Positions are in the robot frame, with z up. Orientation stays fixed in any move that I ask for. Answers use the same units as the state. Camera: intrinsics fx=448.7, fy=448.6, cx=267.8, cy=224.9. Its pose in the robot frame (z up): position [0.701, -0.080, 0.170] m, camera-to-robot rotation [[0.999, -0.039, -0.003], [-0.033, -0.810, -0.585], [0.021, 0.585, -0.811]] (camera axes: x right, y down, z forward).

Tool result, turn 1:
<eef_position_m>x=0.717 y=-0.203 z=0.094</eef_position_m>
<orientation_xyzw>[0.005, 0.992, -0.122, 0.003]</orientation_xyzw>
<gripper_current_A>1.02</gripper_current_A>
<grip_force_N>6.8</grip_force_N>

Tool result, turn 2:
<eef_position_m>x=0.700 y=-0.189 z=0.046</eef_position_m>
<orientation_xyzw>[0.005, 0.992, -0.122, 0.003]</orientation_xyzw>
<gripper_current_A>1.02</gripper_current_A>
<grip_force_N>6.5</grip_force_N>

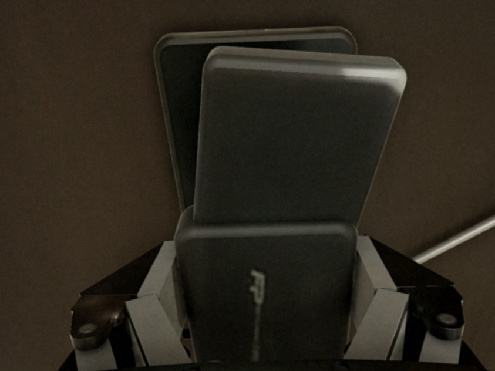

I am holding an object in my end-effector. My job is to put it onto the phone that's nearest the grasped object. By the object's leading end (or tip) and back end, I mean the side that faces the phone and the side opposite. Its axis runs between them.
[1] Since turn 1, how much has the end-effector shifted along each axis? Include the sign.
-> x=-0.017 y=0.014 z=-0.048
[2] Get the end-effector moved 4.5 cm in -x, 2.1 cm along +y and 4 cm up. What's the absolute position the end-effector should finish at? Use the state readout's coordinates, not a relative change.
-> x=0.655 y=-0.168 z=0.086
